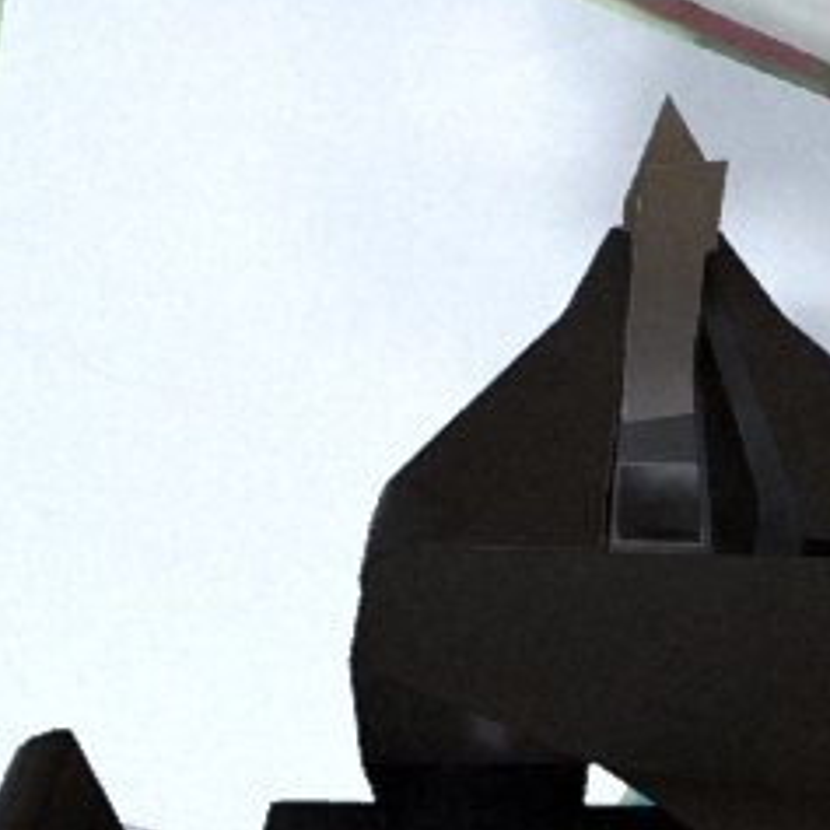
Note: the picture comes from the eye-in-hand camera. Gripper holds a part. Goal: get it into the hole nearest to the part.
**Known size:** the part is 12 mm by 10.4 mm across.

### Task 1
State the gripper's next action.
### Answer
Twist the part 12° clockwise, as seen from its tail end. Shift the part 4.3 mm right. Then slide it straight in.

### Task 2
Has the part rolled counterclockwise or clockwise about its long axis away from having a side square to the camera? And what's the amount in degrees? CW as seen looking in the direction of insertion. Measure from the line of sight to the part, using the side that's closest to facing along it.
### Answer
counterclockwise, 17°

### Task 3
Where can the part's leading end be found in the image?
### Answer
[653, 394]

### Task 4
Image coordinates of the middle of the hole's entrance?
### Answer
[665, 502]

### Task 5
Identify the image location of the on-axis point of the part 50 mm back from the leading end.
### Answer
[676, 154]

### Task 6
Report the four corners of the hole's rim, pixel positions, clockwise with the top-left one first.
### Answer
[618, 464], [710, 467], [714, 542], [617, 540]

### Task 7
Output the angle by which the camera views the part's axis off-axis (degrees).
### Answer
41°

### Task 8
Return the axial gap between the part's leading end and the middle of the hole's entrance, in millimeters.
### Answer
28.1 mm

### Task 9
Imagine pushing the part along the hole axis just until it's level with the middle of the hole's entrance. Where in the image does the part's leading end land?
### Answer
[643, 492]
